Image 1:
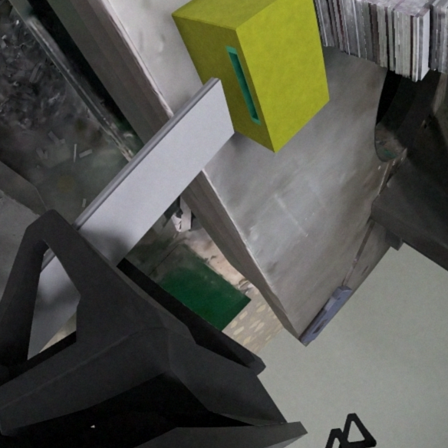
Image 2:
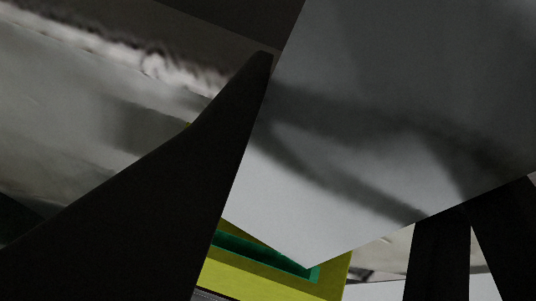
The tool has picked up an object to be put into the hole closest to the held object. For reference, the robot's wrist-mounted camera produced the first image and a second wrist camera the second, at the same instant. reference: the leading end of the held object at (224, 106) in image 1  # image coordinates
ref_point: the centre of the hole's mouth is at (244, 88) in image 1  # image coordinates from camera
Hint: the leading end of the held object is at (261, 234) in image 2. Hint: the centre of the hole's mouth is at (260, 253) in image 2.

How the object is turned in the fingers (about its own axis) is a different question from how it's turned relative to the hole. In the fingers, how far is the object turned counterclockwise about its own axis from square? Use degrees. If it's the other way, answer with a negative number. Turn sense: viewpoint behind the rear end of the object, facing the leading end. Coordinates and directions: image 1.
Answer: -14
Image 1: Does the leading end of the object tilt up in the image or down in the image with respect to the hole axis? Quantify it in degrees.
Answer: Up, 6 degrees
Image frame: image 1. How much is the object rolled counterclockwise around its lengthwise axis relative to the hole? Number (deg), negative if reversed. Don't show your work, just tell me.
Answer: -12
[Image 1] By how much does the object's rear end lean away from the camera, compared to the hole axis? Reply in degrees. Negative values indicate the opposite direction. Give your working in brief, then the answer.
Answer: If it were straight, the object would be seen about 68° from end-on
It's seen about 65° from end-on
Its rear end leans 68 - 65 = 3° toward the camera, so its leading end points away from the camera
Final answer: -3
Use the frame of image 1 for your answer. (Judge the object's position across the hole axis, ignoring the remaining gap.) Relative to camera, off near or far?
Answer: Far
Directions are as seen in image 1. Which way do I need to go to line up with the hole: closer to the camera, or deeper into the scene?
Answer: Closer to the camera.
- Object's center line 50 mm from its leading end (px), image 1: (145, 192)
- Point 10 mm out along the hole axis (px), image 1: (228, 101)
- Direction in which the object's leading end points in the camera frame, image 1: [0.64, -0.72, 0.26]
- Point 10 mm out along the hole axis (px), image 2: (267, 247)
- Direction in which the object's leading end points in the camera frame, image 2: [-0.19, 0.30, 0.93]
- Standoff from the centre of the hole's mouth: 11.2 mm
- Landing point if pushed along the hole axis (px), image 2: (253, 242)
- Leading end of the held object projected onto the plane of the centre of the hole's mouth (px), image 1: (242, 91)
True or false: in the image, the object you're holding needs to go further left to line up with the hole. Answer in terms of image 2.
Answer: False
